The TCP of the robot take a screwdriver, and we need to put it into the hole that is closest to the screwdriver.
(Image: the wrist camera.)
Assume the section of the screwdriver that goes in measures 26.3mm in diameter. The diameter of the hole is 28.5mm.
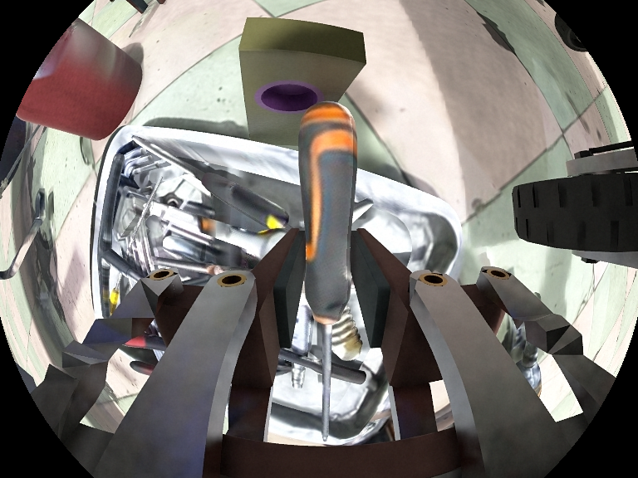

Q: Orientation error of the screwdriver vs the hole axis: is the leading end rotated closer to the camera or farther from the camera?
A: closer
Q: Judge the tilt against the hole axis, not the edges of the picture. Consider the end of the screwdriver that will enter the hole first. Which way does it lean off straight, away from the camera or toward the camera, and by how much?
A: Toward the camera, 4°
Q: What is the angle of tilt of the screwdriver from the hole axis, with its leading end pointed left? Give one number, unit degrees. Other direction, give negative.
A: 1
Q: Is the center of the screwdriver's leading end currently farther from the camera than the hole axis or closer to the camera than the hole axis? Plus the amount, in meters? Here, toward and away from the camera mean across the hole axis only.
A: closer, 0.0021 m
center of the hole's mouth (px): (289, 99)
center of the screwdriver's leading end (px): (327, 105)
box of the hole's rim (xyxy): [261, 84, 317, 111]
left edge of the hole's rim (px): (261, 100)
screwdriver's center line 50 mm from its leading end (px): (328, 204)
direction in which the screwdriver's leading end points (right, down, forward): [0.00, -0.99, -0.15]
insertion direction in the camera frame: [0.01, -1.00, -0.09]
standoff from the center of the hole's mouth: 0.0044 m
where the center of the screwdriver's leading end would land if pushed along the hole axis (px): (327, 97)
